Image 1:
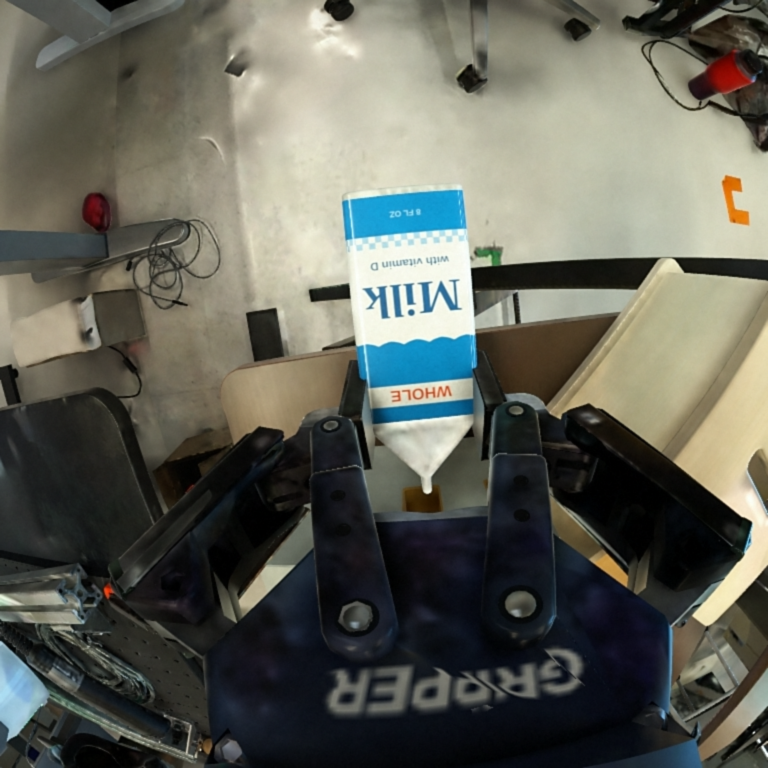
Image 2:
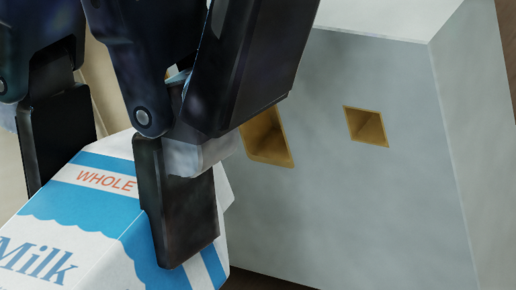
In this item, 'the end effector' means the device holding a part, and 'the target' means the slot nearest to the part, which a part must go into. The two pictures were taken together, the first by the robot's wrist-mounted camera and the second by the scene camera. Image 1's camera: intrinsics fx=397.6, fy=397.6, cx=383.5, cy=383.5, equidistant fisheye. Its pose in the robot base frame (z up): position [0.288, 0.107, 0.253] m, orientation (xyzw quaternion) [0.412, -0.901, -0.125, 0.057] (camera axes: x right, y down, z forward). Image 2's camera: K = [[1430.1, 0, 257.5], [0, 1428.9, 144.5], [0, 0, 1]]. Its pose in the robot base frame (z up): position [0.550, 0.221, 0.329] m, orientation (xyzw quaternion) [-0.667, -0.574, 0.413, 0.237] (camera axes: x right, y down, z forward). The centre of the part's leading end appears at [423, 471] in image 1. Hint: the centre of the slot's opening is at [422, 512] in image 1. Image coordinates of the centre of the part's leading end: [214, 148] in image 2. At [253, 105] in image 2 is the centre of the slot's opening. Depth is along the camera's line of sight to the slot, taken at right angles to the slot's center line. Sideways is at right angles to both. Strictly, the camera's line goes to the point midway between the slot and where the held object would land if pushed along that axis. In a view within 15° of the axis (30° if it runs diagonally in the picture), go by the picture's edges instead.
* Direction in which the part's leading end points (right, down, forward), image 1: [0.10, 0.96, 0.26]

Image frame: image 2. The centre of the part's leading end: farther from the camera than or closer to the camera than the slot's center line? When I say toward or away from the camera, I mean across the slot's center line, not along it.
Farther

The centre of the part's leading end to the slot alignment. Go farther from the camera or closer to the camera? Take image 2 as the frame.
Closer

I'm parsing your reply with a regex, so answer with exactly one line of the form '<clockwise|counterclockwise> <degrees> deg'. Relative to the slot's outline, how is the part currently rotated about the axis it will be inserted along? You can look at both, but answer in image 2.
counterclockwise 2 deg
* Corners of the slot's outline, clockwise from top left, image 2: [214, 45], [259, 52], [291, 163], [248, 154]
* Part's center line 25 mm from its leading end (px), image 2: [162, 204]

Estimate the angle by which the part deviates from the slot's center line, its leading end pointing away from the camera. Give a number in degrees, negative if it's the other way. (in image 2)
-1
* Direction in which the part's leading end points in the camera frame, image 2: [0.54, -0.61, 0.57]
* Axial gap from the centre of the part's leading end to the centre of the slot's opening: 18.8 mm
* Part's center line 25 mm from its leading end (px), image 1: [419, 414]
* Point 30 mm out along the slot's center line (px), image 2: [194, 168]
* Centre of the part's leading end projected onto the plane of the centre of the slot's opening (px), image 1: [427, 509]
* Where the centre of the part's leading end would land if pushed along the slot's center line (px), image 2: [250, 109]

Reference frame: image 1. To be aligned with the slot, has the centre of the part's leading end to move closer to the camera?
Yes

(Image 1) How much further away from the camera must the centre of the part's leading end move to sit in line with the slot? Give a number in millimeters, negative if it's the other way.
-2.0
